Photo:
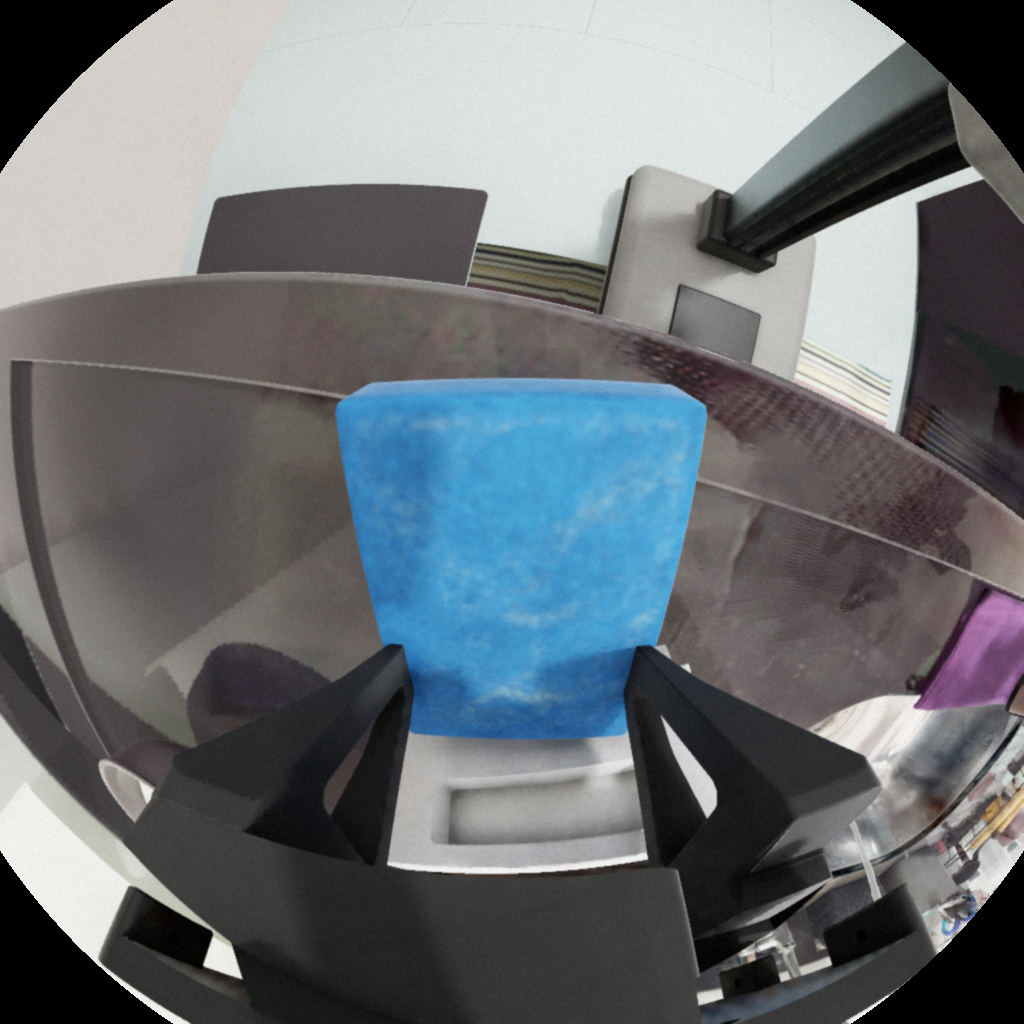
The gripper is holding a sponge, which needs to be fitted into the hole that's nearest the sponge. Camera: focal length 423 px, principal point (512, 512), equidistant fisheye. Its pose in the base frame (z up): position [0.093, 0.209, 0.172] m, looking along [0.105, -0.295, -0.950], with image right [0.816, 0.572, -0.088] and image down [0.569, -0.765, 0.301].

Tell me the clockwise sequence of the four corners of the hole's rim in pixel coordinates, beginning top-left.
(435, 778), (653, 753), (665, 824), (430, 844)
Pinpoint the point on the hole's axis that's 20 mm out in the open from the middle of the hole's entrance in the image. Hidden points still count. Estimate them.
(526, 793)
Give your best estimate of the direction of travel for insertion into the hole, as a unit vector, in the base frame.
[0.72, -0.60, -0.35]
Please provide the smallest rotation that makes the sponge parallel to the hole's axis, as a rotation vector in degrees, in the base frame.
[10, 4, 15]
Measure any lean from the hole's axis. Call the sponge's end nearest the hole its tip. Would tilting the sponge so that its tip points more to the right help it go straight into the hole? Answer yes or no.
yes
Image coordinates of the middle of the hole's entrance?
(540, 806)
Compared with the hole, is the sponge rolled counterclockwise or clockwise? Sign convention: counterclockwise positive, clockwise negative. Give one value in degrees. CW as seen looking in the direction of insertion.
0
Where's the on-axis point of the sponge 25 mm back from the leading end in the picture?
(518, 670)
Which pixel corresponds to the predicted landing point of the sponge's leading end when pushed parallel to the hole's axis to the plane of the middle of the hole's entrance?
(526, 728)
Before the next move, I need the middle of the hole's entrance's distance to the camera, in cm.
15.1 cm
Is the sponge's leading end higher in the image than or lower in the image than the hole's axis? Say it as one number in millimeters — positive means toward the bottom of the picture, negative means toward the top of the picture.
-30.4
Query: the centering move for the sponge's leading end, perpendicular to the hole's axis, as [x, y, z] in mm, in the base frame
[10.8, -3.8, 28.5]
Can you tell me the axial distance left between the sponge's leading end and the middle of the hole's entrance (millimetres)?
11.8 mm
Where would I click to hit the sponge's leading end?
(518, 716)
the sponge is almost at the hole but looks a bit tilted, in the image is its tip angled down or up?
its tip is angled down.
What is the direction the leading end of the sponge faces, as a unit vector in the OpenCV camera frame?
[0.00, 0.88, 0.47]
